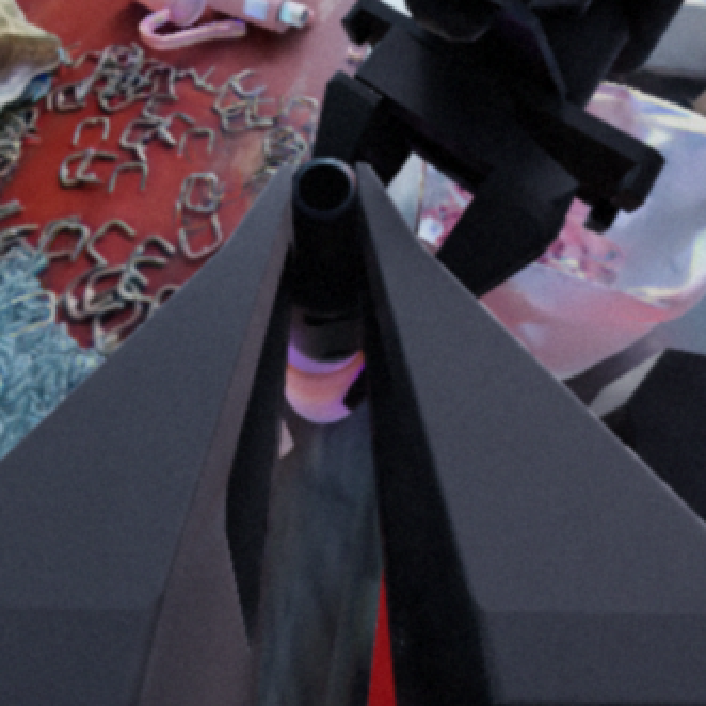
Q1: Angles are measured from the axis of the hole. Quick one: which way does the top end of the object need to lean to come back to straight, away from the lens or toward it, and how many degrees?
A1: Toward the lens, 4°
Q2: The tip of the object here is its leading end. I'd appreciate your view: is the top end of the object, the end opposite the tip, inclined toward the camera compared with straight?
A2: No
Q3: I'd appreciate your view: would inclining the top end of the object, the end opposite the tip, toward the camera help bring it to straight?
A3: Yes
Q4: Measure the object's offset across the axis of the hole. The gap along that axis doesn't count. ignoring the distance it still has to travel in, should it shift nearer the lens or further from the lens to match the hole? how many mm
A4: further from the lens, 1 mm
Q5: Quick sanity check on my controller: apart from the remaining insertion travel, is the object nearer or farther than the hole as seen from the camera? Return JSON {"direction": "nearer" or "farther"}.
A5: {"direction": "nearer"}
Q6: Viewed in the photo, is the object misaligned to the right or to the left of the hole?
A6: Right
